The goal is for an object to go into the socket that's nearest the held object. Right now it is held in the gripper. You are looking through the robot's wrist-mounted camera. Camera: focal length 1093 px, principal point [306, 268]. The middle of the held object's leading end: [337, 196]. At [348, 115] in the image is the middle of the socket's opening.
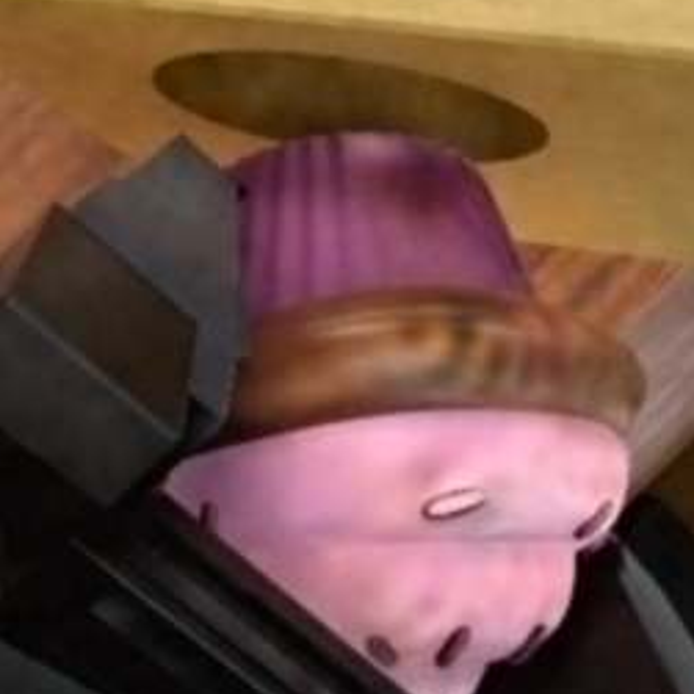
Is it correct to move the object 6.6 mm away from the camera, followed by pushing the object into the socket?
No. That move goes the wrong way. Tilt the object's rear end 13.3° left and 16.6° away from the camera, pivoting on its leading end. Move the object 6.6 mm towards the camera. Then guide it straight in.
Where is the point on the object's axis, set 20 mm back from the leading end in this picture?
[355, 378]
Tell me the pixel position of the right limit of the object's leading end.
[482, 188]
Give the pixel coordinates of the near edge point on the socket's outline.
[357, 59]
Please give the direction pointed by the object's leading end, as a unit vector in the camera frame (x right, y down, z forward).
[-0.08, -0.93, 0.37]
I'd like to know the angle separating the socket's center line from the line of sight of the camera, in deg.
76.6
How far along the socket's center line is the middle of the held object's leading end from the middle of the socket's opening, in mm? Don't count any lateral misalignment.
7.2 mm
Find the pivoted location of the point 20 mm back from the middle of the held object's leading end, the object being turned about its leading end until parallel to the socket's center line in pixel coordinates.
[307, 384]
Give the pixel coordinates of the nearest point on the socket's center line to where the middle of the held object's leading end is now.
[337, 185]
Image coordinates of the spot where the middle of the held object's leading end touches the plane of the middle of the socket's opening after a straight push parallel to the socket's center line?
[348, 130]
